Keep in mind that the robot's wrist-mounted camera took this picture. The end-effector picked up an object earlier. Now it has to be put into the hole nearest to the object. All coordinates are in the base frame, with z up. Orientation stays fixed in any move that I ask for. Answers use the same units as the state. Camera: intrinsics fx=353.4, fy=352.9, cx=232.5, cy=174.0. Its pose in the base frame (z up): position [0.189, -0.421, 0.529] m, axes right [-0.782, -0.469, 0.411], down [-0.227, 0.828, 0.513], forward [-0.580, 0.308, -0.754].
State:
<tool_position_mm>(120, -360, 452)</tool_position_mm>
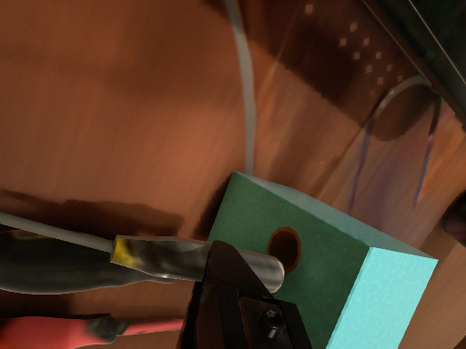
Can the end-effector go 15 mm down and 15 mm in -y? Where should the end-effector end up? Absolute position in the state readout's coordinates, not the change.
(120, -375, 437)
